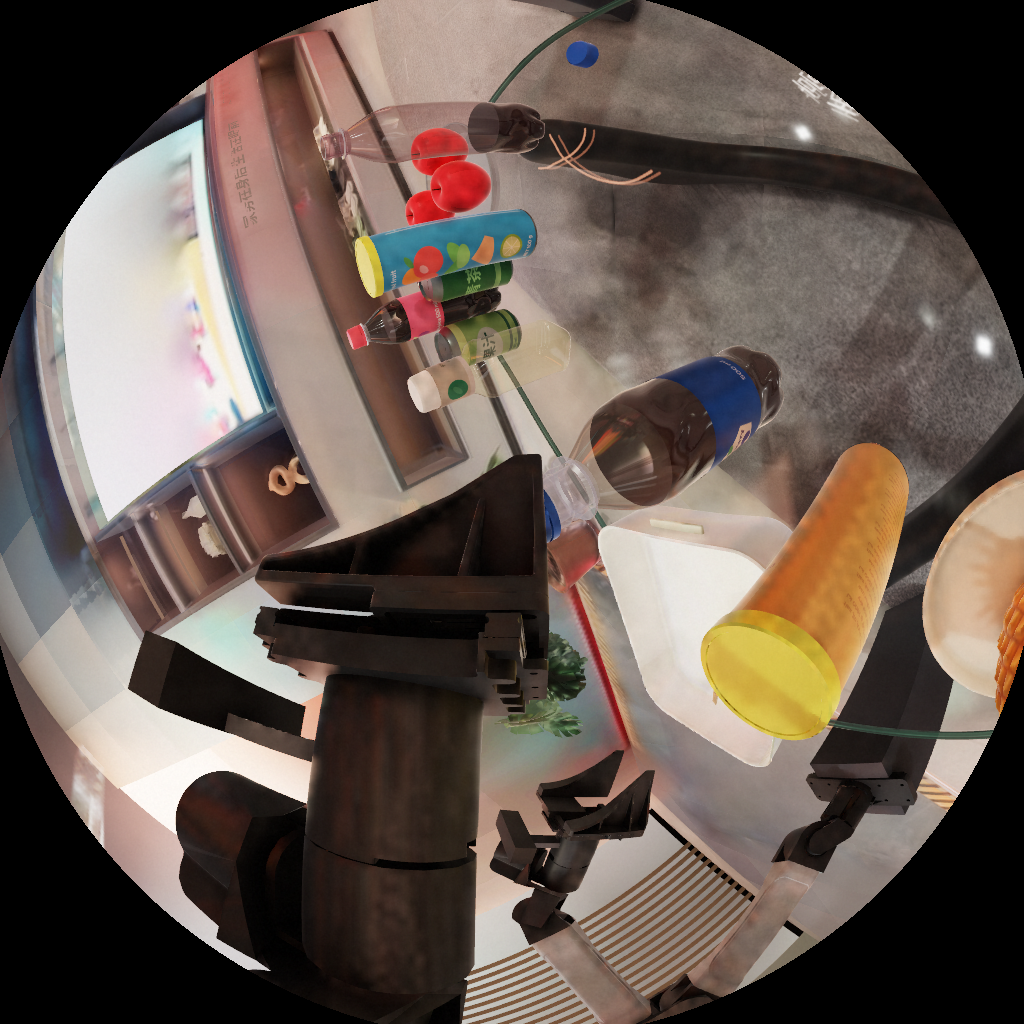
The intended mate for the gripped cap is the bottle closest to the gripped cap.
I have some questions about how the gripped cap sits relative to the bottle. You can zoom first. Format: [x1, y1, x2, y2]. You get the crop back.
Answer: [480, 460, 580, 560]
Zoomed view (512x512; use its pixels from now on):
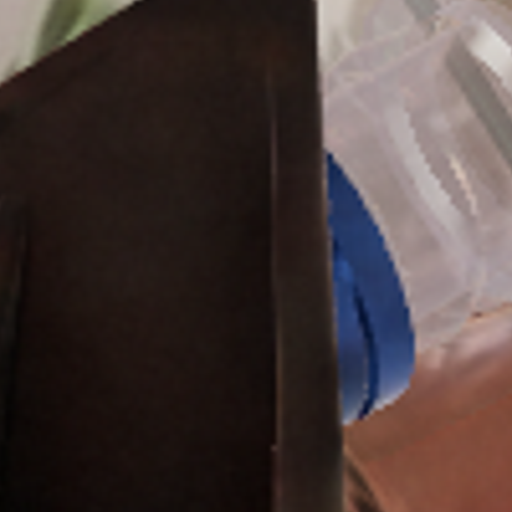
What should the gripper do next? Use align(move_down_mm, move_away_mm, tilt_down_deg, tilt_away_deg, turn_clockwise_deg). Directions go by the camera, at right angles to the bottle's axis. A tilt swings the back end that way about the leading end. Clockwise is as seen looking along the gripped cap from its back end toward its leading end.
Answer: align(0.1, 0.2, 1, 0, 0)
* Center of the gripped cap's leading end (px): (305, 246)
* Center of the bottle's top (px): (324, 236)
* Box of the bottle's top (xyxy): [239, 107, 414, 362]
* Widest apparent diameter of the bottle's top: 288 px
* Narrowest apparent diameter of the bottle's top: 113 px
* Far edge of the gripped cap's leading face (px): (252, 276)
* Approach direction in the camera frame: [0.83, -0.47, 0.32]
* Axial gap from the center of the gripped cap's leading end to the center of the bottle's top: 2 mm
